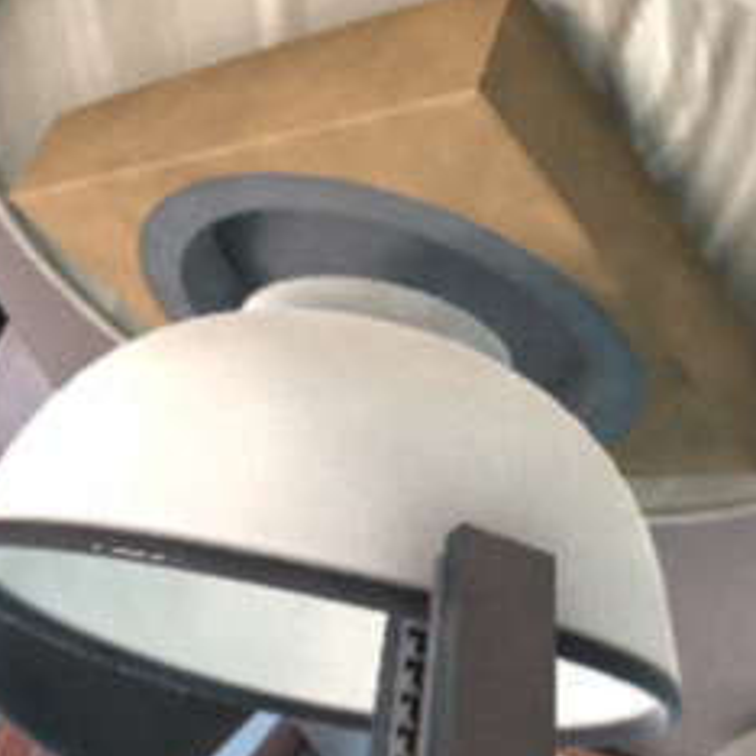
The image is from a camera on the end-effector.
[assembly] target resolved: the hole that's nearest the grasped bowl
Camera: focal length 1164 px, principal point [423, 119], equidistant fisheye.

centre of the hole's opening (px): [381, 345]
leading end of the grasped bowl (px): [375, 345]
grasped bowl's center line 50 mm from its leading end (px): [314, 621]
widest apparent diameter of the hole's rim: 434 px
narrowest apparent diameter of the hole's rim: 201 px
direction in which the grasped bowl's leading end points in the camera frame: [0.17, -0.78, 0.61]
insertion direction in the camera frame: [0.29, -0.73, 0.62]
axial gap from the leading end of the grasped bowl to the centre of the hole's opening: 6 mm
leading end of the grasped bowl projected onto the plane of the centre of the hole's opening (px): [385, 317]

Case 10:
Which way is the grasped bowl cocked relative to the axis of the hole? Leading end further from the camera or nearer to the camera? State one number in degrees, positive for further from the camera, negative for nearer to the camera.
-1

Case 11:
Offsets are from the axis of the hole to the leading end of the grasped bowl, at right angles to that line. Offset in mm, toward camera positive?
11 mm

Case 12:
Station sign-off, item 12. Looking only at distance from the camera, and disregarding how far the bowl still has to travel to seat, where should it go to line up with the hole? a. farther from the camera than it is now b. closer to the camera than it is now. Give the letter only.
a

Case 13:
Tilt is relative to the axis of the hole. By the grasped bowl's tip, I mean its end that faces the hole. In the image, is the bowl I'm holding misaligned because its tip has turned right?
No

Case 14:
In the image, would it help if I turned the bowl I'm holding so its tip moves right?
Yes
